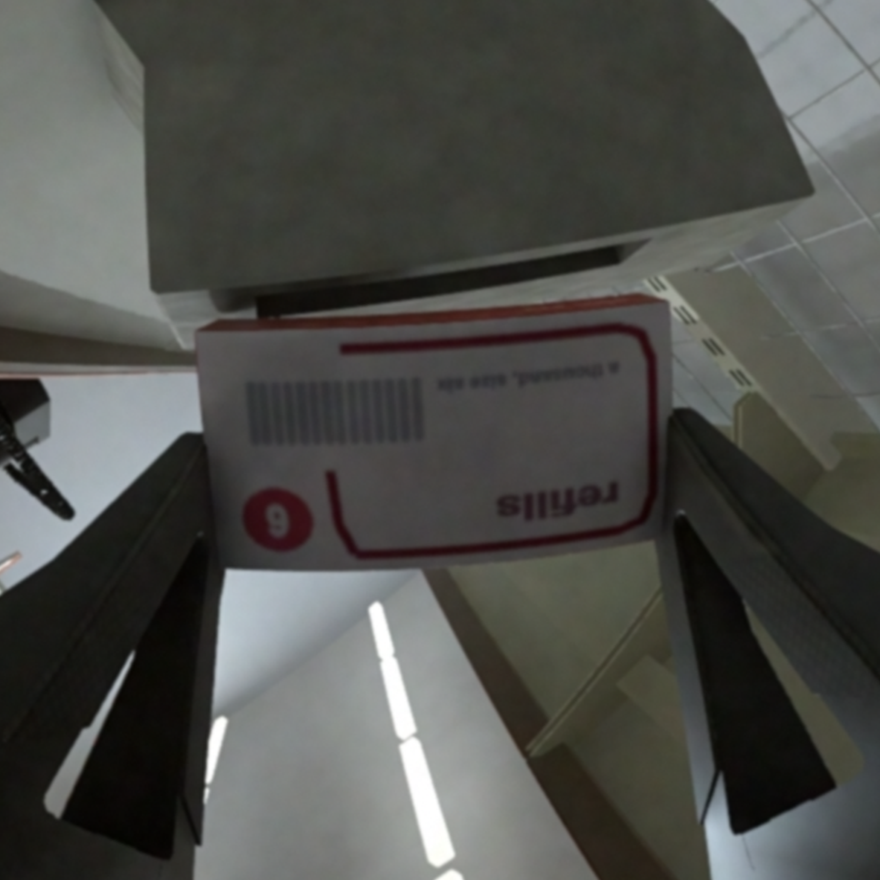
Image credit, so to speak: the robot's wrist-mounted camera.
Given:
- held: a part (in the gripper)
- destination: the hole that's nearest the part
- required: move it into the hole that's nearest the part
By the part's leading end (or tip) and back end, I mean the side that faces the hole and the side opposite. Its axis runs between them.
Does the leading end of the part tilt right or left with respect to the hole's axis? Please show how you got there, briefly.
Leading end at (433, 316)
30 mm back along its center line: (444, 511)
If it were straight, that would be at (479, 524)
The difference has a component of 35.1 px left
At about 7.19 px/mm, that's 35.1 / 7.19 = 4.9 mm
Its back end leans asin(4.9 / 30) = 9° that way, so its leading end points right
=> right
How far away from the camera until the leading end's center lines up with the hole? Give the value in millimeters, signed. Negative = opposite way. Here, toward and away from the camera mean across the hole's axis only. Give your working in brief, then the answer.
Leading end at (433, 316), hole at (462, 281)
Gap along the axis ≈ 7.4 mm
Pushed straight in, it lands at (422, 268)
Its miss has a component of 22.0 px closer to the camera
Scale that way ≈ 1.72 px/mm
Offset = 22.0 / 1.72 = 12.8 mm
=> 12.8
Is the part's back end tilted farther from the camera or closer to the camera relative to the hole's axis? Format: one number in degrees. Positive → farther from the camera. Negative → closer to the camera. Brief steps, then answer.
If it were straight, the part would be seen about 78° from end-on
It's seen about 97° from end-on
Its back end leans 97 - 78 = 19° farther from the camera, so its leading end points closer to the camera
=> 19
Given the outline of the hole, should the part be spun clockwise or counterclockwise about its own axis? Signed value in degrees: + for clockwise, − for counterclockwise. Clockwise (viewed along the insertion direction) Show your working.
Across its leading end, its midline runs from (206, 323) to (655, 295)
Matched to the hole, that would run from (197, 330) to (634, 292)
So it's rolled about 13° counterclockwise
=> 13
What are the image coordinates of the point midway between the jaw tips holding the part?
(439, 456)
